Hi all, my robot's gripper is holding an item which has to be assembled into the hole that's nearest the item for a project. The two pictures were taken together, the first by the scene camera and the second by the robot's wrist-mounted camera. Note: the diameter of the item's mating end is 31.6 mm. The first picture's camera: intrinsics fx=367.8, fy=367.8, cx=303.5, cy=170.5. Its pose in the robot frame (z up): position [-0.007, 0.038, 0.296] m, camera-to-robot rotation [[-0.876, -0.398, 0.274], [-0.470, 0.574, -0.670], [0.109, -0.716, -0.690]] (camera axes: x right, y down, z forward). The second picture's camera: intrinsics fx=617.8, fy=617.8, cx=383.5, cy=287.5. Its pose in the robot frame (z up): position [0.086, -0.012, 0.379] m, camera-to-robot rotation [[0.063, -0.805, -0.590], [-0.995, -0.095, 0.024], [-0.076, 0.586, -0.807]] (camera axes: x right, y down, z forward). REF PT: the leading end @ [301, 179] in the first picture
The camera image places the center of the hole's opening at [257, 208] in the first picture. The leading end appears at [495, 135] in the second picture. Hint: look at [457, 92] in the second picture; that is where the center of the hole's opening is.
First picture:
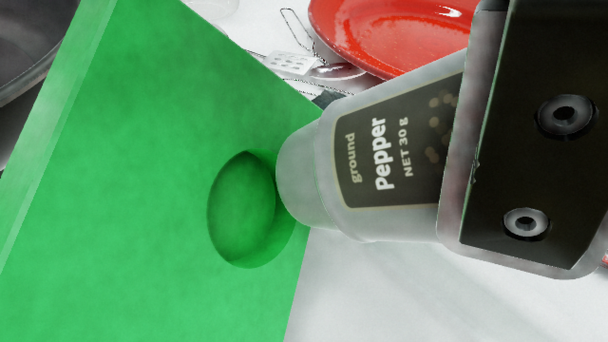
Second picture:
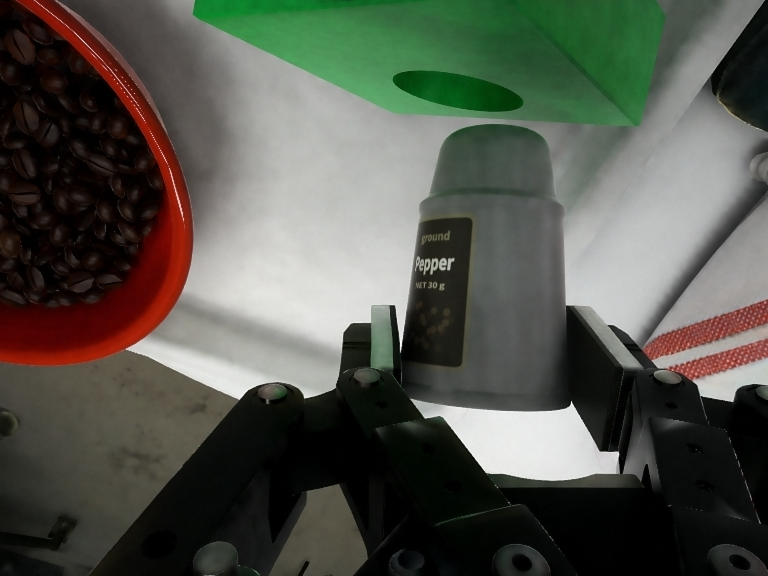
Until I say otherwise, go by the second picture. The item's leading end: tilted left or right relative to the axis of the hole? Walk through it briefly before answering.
Leading end at [495, 135]
50 mm back along its center line: [484, 319]
If it were straight, that would be at [456, 314]
The difference has a component of 28.0 px right
At about 3.71 px/mm, that's 28.0 / 3.71 = 7.5 mm
Its rear end leans asin(7.5 / 50) = 9° that way, so its leading end points left
Answer: left
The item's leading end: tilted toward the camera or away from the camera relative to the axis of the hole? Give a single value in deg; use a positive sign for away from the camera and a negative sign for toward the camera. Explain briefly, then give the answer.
If it were straight, the item would be seen about 79° from end-on
It's seen about 73° from end-on
Its rear end leans 79 - 73 = 6° toward the camera, so its leading end points away from the camera
Answer: 6
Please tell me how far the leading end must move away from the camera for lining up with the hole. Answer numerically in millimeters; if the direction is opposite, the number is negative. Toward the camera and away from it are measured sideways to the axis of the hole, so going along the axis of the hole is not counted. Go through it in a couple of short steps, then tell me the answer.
The second picture: leading end at [495, 135], hole at [457, 92]
The first picture: leading end at [301, 179], hole at [257, 208]
Let g be the gap along the axis, d the offset away from the second picture's camera, and s the offset to the right in the second picture
s ≈ 12.4 mm
In the second picture it looks 8.8 mm out along the axis: 0.97 g + 0.24 d - 0.01 s = 8.8
In the first picture it looks -10.3 mm across the axis (down is positive): 0.65 d - 0.76 s = -10.3
Solving: g = 9.5 mm, d = -1.3 mm
Answer: 1.3
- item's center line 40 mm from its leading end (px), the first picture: [431, 156]
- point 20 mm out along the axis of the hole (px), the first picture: [307, 215]
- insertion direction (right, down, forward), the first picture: [-0.75, -0.03, 0.66]
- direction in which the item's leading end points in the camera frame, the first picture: [-0.77, 0.15, 0.62]
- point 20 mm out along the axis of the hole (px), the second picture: [441, 165]
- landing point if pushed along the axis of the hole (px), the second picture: [502, 99]
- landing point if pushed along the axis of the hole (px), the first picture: [279, 178]
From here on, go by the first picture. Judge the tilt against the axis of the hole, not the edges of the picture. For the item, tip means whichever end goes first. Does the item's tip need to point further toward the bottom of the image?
No
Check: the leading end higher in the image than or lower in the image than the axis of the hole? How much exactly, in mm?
higher, 9.8 mm
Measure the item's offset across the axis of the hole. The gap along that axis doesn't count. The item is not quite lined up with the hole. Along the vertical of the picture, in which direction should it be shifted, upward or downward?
Downward
